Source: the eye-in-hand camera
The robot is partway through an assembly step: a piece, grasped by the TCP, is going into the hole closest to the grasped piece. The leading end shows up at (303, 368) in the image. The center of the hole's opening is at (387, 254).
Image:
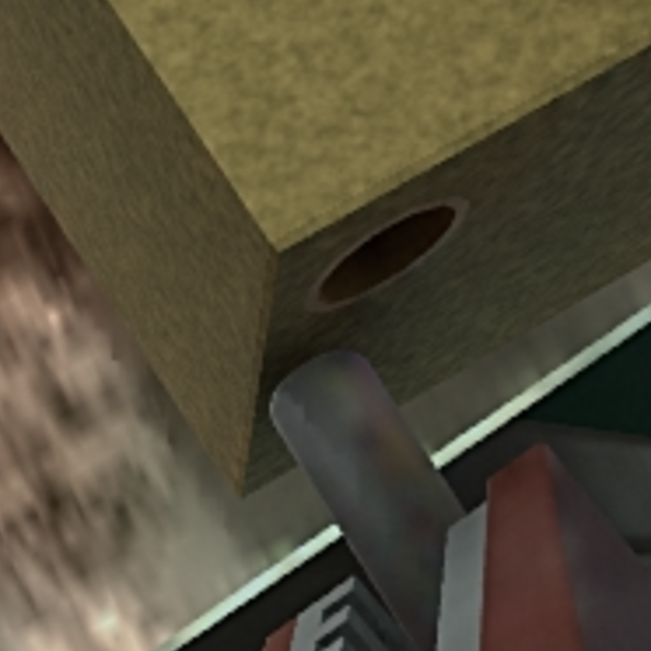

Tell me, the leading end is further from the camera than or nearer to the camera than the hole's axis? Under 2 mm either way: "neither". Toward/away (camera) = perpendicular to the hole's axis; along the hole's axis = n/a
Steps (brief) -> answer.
Leading end at (303, 368), hole at (387, 254)
Gap along the axis ≈ 0.7 mm
Pushed straight in, it lands at (296, 357)
Its miss has a component of 34.5 px further from the camera
Scale that way ≈ 4.86 px/mm
Offset = 34.5 / 4.86 = 7.1 mm
Final answer: Further
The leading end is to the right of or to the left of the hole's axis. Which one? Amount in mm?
7.4 mm left
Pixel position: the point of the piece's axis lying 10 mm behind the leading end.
(400, 510)
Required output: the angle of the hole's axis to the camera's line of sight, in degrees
74
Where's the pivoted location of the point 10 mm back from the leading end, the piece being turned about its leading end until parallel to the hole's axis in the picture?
(398, 511)
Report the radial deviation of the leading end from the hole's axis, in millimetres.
10.2
